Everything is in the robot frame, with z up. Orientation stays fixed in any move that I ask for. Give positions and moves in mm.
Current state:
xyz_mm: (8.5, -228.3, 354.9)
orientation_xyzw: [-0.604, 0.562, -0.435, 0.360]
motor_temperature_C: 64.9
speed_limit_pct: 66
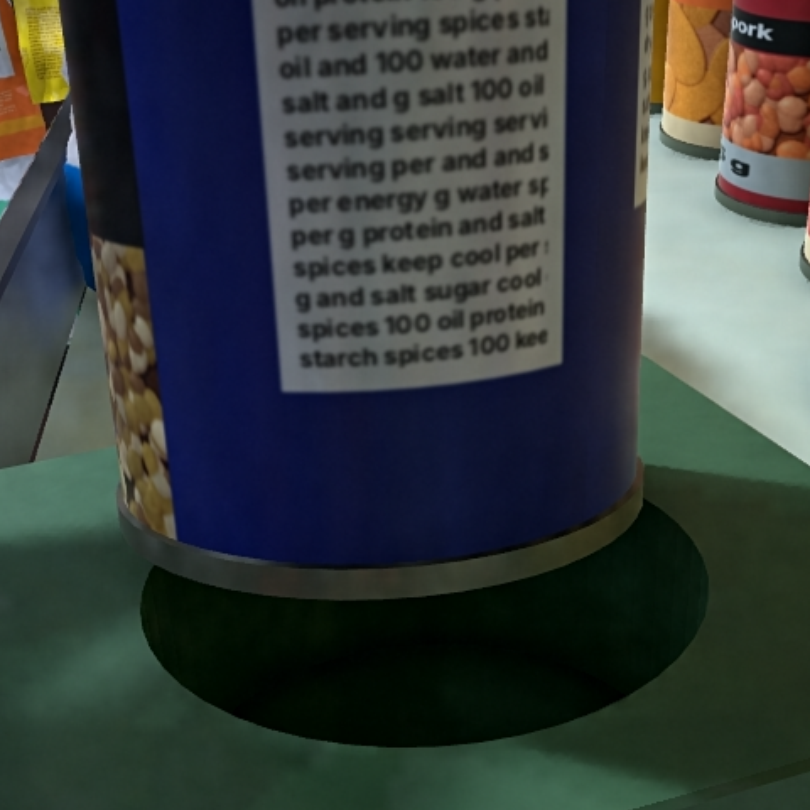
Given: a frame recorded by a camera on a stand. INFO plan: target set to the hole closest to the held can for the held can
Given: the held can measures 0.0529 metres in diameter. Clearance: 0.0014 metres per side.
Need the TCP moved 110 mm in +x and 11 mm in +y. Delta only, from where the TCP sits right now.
(110.0, 11.0, 0.0)
